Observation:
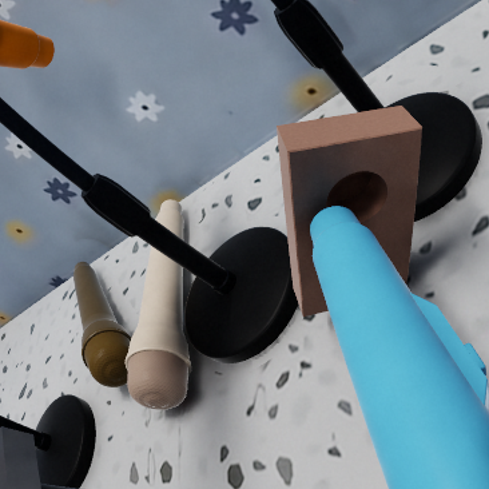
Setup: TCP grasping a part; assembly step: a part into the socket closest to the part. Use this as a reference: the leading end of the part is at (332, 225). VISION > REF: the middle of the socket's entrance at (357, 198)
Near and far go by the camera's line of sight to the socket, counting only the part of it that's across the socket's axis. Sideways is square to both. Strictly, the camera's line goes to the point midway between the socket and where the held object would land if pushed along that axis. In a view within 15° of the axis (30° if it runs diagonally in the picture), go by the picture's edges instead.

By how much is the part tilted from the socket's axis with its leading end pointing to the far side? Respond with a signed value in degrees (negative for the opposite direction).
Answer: +9
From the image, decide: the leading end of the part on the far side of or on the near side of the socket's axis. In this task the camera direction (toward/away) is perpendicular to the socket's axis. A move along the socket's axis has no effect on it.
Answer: far side
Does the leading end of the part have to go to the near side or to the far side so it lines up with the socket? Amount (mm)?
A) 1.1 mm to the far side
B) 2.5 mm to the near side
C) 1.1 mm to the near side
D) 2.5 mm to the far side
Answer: B
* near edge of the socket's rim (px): (346, 176)
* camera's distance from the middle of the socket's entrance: 23.2 cm
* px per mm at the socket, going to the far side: 1.5
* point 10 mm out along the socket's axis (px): (364, 211)
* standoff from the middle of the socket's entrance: 6.0 mm
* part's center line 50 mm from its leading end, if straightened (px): (369, 301)
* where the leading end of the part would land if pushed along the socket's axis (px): (329, 217)
